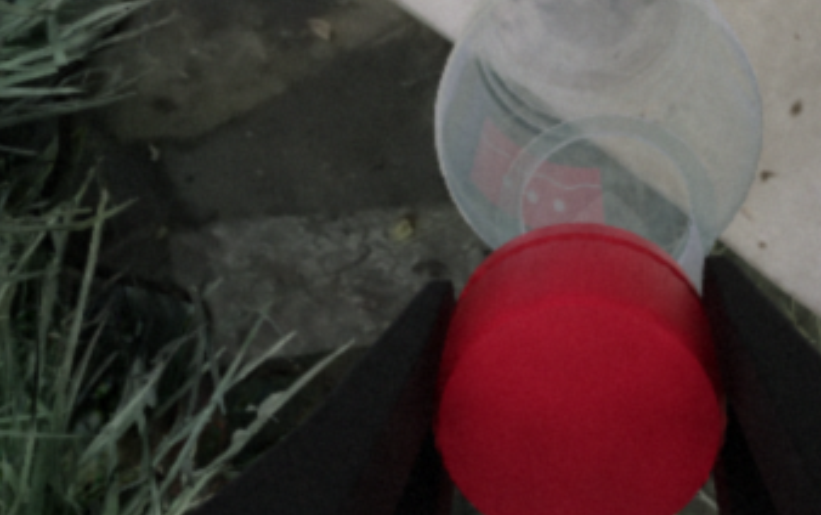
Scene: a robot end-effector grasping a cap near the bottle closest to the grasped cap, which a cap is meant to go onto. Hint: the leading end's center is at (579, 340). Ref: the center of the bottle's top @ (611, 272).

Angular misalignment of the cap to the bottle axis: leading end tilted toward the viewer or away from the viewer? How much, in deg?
away, 2 degrees

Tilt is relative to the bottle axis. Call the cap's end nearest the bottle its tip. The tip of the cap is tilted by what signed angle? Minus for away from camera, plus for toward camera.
-2°

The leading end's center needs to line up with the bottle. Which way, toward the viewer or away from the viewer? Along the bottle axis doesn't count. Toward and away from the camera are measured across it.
toward

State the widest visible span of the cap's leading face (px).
259 px

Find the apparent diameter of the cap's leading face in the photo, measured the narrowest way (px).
229 px

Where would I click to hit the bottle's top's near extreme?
(607, 185)

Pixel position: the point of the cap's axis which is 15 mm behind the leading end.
(579, 415)

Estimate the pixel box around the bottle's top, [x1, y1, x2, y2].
[518, 186, 705, 353]

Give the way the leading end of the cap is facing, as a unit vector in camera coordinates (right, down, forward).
[0.01, -0.28, 0.96]

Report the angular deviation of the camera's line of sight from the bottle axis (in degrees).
29 degrees

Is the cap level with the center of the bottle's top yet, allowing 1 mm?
no

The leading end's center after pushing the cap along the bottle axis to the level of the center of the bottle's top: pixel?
(579, 297)

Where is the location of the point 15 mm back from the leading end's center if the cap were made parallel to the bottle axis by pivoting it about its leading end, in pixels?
(581, 419)
